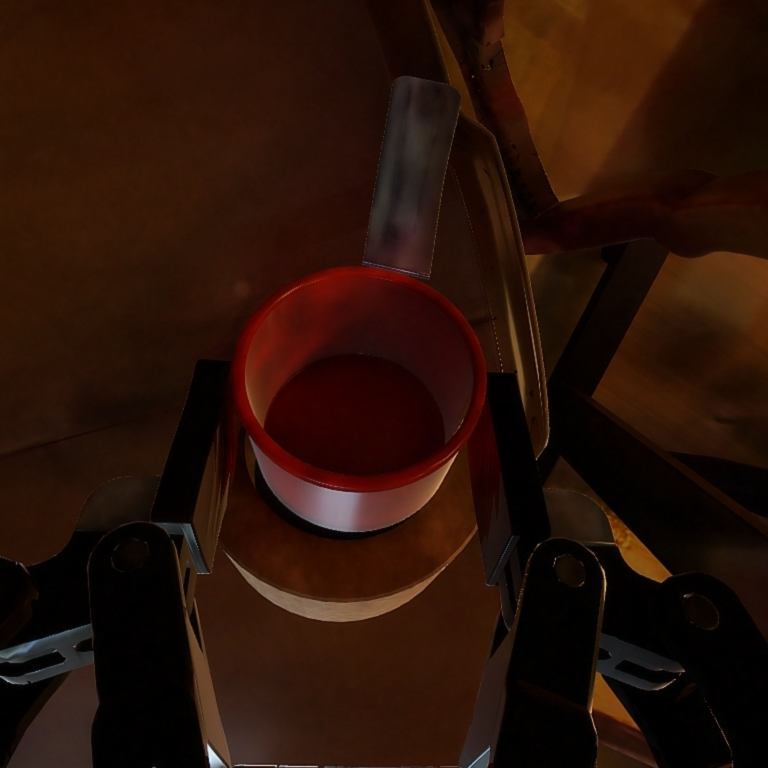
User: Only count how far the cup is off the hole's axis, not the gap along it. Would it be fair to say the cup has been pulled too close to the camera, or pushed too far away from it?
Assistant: pushed
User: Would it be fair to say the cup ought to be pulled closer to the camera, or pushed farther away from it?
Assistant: pulled
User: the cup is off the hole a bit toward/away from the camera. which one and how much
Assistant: away, 1 mm
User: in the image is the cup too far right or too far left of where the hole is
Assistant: too far right
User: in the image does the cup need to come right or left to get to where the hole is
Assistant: left
